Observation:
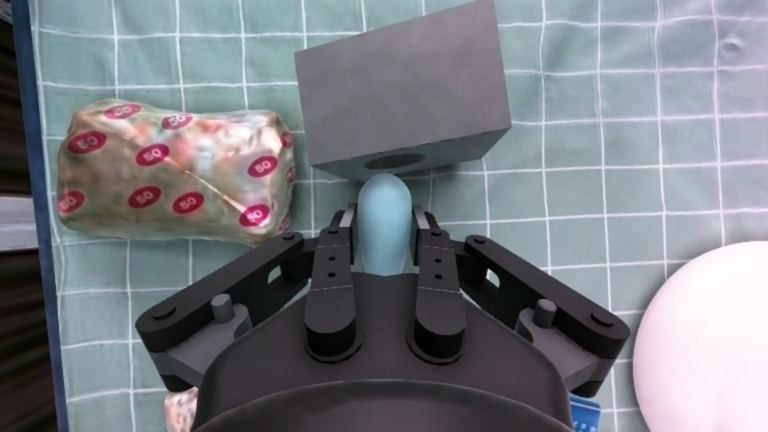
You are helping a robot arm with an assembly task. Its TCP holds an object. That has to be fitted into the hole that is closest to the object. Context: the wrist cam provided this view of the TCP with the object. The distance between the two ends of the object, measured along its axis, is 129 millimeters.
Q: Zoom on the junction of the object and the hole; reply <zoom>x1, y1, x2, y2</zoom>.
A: <zoom>310, 130, 530, 350</zoom>
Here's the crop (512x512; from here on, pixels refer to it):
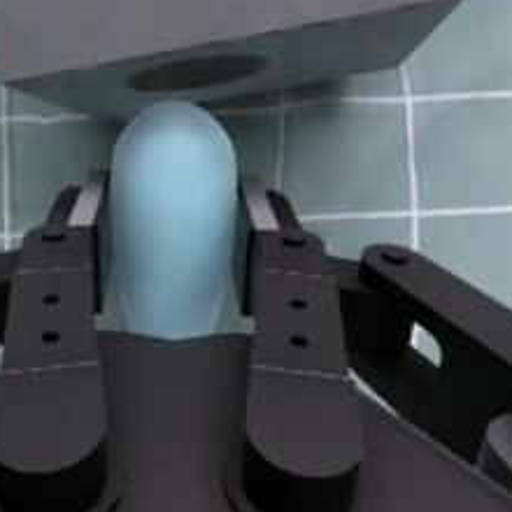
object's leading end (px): (174, 101)
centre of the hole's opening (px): (197, 75)
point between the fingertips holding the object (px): (172, 213)
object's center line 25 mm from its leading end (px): (173, 201)
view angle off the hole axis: 78 degrees
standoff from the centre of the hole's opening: 6.3 mm
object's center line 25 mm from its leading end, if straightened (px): (188, 200)
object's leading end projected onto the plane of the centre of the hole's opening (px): (170, 76)
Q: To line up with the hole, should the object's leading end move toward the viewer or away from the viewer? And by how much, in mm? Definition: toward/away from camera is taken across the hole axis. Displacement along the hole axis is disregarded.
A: Hard to tell from this view: probably between 7.0 mm toward and 6.0 mm away. A closer look or another angle would help.
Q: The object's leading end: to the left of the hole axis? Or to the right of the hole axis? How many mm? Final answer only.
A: 6.7 mm left
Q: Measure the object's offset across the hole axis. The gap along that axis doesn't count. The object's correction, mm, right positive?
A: 6.7 mm
